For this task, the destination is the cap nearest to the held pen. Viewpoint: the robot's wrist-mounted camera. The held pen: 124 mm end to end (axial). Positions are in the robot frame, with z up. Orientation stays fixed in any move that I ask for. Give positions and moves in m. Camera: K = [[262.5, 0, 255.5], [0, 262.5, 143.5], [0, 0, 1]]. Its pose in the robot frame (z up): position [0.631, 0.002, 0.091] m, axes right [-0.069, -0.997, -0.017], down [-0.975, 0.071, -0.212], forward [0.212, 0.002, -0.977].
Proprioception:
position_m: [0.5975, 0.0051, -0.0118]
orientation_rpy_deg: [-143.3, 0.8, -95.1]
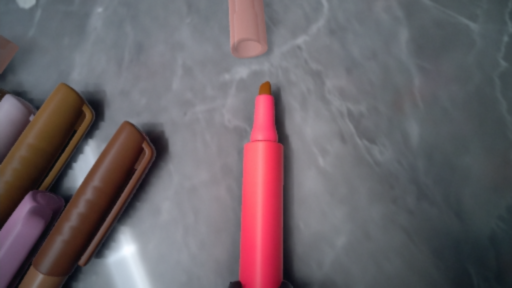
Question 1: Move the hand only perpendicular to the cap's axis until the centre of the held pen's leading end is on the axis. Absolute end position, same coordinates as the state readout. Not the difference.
[0.5975, 0.0115, -0.0118]
